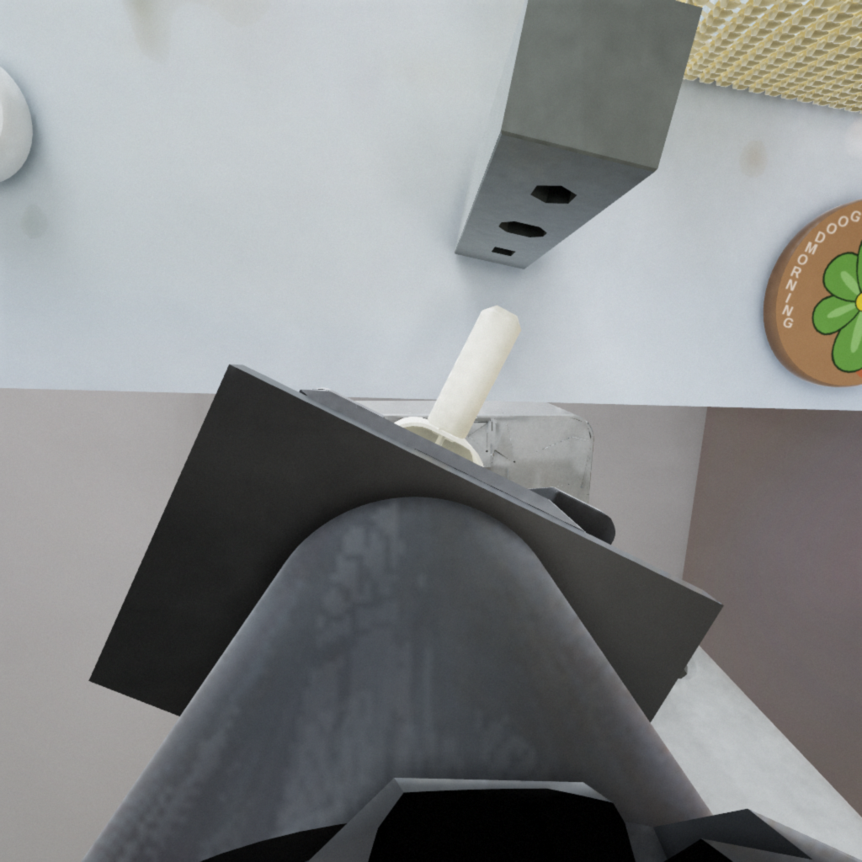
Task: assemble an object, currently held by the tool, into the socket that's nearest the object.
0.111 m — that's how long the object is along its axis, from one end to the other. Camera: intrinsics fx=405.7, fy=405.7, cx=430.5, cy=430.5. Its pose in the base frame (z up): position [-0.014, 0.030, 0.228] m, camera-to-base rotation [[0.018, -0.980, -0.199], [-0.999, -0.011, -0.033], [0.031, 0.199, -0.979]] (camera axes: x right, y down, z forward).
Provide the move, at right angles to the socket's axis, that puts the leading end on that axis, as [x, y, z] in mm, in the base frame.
[0.1, 0.7, -0.1]

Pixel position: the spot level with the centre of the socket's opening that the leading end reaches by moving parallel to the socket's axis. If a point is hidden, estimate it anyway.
(524, 230)

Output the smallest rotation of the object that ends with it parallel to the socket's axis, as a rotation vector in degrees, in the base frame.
[-1, -4, 15]

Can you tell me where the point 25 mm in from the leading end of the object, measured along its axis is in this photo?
(476, 368)

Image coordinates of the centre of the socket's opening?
(522, 229)

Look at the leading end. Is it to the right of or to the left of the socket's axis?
right

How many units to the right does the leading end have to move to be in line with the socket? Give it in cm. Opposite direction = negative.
-0.07

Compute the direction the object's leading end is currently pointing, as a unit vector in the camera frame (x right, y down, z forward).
[0.45, -0.89, -0.10]

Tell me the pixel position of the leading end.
(505, 311)

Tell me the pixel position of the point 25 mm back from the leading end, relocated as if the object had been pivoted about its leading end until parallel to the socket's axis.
(491, 373)

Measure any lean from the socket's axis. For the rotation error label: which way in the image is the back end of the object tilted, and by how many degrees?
Left, 14°

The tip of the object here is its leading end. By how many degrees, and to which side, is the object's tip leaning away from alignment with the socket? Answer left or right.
14 degrees, right

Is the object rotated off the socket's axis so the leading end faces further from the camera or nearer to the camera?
further
